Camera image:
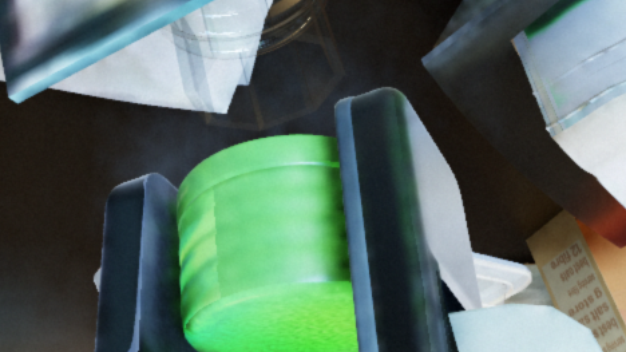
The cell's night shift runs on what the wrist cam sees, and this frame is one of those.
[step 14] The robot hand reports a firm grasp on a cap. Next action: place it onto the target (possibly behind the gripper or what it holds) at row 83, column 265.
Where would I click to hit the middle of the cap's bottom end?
(285, 193)
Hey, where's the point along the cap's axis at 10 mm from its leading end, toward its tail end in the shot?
(293, 270)
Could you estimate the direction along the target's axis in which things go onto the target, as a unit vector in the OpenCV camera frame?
[-0.18, -0.82, 0.55]
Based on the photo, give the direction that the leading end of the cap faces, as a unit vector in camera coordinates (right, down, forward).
[-0.05, -0.84, 0.54]
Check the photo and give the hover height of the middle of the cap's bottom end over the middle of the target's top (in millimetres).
15.2 mm
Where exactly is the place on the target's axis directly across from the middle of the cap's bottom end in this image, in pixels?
(292, 184)
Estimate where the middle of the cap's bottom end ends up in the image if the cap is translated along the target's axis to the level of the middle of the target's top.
(259, 92)
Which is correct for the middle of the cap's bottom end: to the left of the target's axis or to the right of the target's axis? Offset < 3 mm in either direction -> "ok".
ok
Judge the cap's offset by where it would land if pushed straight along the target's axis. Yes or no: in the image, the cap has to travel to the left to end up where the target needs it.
No
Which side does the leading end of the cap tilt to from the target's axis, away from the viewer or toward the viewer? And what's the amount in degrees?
0°
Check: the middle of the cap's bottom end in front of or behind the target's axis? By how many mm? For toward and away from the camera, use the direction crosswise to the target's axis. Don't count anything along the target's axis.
behind, 1.5 mm
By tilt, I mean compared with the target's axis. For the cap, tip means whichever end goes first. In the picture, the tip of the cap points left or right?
right
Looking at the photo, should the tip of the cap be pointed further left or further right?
It should be pointed further left.
